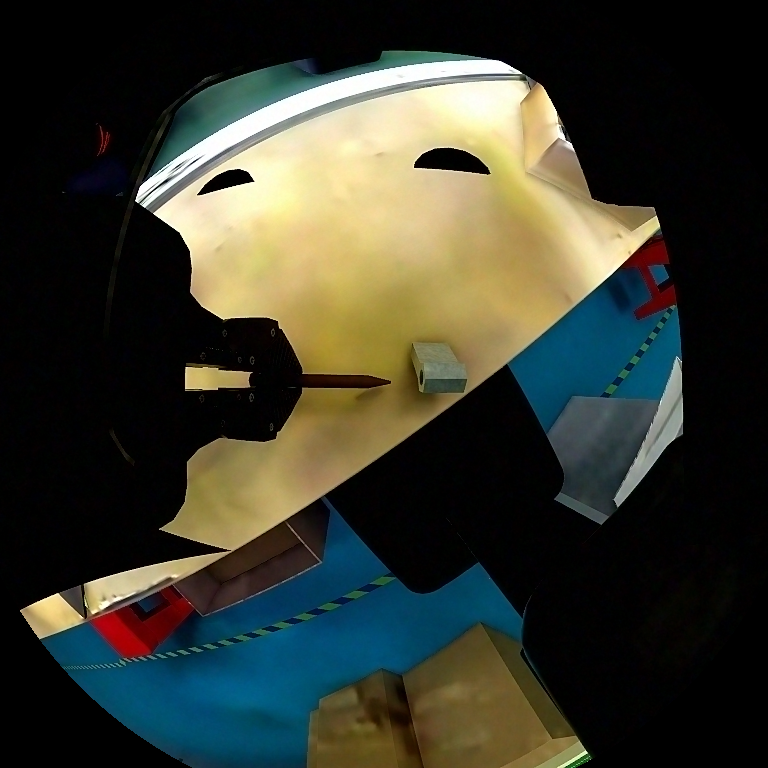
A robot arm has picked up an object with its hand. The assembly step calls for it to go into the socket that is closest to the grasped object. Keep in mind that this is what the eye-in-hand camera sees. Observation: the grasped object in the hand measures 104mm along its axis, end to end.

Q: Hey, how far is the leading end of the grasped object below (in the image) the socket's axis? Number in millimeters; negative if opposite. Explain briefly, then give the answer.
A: Leading end at [390, 382], socket at [421, 377]
Gap along the axis ≈ 23.2 mm
Pushed straight in, it lands at [421, 382]
Its miss has a component of 4.8 px toward the bottom of the picture
Scale that way ≈ 1.34 px/mm
Offset = 4.8 / 1.34 = 3.6 mm
So: 3.6
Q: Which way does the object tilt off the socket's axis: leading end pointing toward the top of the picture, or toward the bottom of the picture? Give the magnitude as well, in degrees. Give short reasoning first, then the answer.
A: Leading end at [390, 382]
50 mm back along its center line: [321, 381]
If it were straight, that would be at [321, 382]
The difference has a component of 1.1 px toward the top of the picture
At about 1.4 px/mm, that's 1.1 / 1.4 = 0.8 mm
Its rear end leans asin(0.8 / 50) = 1° that way, so its leading end points toward the bottom of the picture
So: Down, 1°
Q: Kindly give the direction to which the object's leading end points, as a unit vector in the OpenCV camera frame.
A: [0.99, 0.02, 0.17]
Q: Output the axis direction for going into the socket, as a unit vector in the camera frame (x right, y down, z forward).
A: [0.99, 0.00, 0.11]
